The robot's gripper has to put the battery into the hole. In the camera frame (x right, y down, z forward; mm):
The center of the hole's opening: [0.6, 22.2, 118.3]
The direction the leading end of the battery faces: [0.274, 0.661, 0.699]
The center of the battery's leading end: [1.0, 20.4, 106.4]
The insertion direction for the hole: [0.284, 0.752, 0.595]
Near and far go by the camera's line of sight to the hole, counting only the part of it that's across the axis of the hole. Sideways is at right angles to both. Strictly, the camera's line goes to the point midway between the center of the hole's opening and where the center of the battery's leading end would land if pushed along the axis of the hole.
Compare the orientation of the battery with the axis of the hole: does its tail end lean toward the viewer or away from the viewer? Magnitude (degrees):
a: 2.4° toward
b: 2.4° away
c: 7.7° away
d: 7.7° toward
d
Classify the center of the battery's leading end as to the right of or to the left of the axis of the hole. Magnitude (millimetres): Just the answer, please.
0 mm
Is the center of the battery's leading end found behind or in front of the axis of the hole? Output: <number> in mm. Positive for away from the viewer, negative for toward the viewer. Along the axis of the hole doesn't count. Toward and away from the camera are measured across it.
-9
